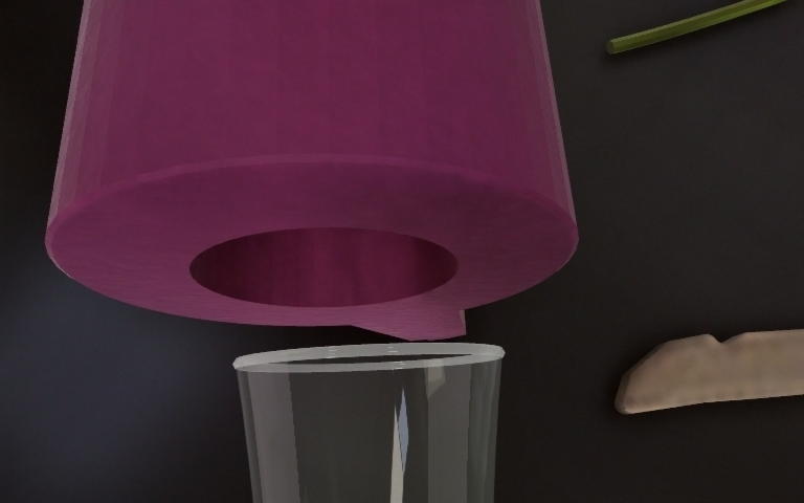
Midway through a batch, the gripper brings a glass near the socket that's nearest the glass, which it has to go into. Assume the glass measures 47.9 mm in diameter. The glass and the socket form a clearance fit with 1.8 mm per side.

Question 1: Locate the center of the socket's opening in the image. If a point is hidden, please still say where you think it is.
x=328, y=276

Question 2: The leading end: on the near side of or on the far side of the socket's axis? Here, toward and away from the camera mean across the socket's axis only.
Near side

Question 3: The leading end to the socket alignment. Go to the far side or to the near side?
Far side

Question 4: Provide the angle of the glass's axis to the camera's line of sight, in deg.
86°

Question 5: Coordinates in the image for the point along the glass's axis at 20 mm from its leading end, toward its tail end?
x=374, y=473

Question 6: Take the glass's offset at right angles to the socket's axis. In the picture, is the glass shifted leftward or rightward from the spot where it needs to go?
It's shifted rightward.

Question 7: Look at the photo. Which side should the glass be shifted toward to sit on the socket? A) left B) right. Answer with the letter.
A

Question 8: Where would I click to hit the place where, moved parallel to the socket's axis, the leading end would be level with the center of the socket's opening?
x=367, y=267

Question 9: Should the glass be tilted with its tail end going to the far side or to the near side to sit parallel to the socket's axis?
Near side

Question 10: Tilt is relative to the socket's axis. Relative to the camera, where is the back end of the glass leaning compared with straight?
Away from the camera

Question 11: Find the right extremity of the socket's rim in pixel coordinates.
x=456, y=272

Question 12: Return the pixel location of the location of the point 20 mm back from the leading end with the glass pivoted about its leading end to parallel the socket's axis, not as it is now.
x=374, y=474

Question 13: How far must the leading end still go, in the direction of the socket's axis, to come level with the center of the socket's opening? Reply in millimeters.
17 mm

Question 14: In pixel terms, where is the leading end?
x=370, y=355
